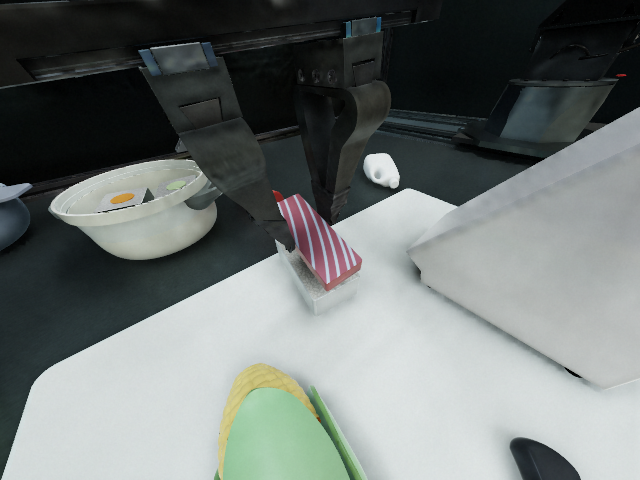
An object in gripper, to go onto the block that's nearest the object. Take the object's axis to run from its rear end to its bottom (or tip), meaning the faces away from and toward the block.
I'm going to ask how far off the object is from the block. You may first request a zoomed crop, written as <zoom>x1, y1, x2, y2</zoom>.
<zoom>250, 140, 430, 320</zoom>
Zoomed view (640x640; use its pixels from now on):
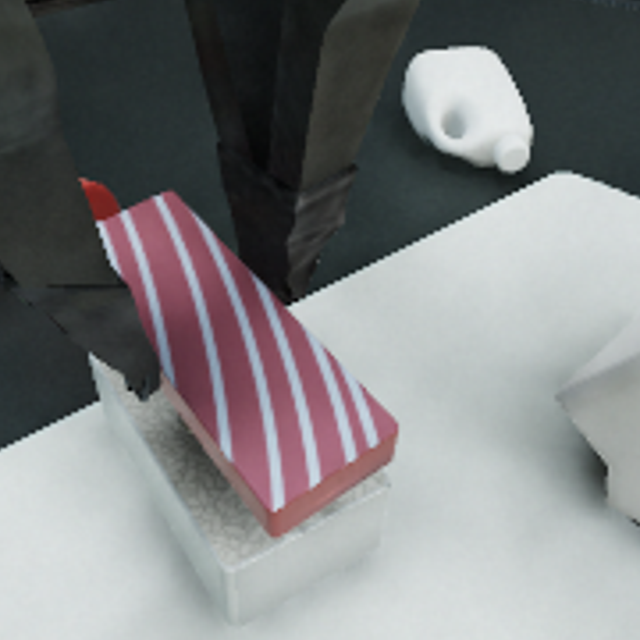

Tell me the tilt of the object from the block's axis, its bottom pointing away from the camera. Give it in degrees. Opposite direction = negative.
10.7

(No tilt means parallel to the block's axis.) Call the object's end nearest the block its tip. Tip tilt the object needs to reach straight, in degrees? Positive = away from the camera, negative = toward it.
-10.7°

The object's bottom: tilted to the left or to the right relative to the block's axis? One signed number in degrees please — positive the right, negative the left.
2.8

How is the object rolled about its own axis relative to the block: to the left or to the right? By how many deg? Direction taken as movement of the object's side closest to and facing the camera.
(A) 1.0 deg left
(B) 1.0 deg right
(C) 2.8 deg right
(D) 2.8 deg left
C

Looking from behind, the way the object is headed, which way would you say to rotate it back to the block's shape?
Clockwise.

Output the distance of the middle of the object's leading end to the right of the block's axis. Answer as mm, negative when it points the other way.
0

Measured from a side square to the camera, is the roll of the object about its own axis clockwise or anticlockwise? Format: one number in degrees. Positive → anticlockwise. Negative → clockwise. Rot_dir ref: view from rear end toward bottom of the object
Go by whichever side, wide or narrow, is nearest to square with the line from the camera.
24.2

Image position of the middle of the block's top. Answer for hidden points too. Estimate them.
[222, 406]

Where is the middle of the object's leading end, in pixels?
[217, 356]

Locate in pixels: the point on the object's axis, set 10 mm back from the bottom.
[211, 323]

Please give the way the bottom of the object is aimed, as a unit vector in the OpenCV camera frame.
[0.07, 0.61, 0.79]

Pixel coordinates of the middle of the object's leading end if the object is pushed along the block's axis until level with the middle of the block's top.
[222, 405]
